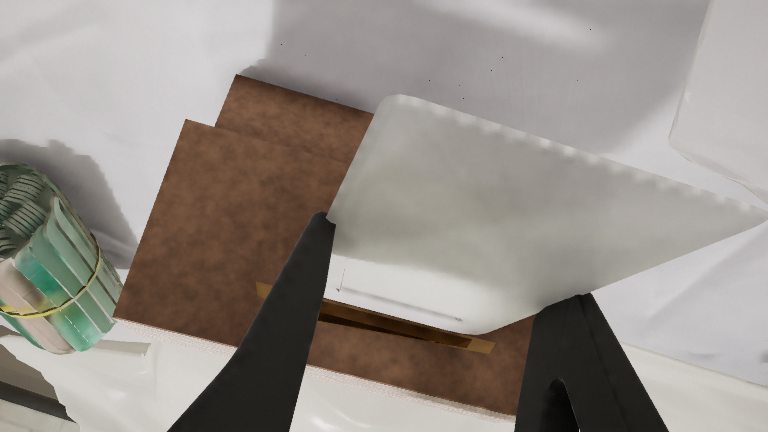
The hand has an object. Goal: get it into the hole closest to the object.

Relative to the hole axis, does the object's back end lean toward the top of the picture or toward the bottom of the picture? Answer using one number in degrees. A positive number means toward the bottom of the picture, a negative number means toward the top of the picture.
-1
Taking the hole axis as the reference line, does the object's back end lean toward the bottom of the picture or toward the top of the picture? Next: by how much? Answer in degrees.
1° up
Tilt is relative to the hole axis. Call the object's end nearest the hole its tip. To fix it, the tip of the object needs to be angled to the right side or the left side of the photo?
It needs to be angled to the right side.
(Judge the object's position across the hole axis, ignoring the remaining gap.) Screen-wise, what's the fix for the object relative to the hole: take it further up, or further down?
Take it further down on the screen.
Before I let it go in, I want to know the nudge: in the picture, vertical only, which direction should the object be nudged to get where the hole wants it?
Down
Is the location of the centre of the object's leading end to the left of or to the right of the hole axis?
right
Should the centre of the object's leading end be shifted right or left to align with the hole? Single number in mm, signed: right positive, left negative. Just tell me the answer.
-1
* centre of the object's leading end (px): [386, 313]
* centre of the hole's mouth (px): [375, 325]
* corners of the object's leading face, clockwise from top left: [310, 291], [460, 331], [459, 334], [309, 294]
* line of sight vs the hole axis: 13°
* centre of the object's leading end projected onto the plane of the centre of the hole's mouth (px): [380, 318]
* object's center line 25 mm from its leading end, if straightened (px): [411, 292]
